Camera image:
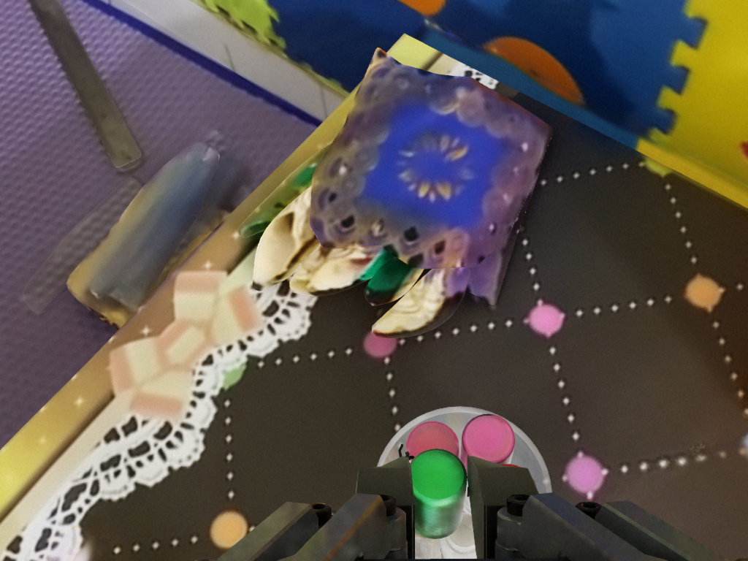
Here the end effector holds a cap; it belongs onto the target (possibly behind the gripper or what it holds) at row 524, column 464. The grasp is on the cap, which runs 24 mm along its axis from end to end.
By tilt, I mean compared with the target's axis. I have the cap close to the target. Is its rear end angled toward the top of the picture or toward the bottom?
Top
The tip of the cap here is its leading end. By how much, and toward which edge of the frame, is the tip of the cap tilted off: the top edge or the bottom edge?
11° toward the bottom edge
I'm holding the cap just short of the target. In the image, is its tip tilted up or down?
Down
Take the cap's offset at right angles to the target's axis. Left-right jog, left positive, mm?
-8.9 mm
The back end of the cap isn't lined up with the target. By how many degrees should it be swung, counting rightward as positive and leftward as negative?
-3°
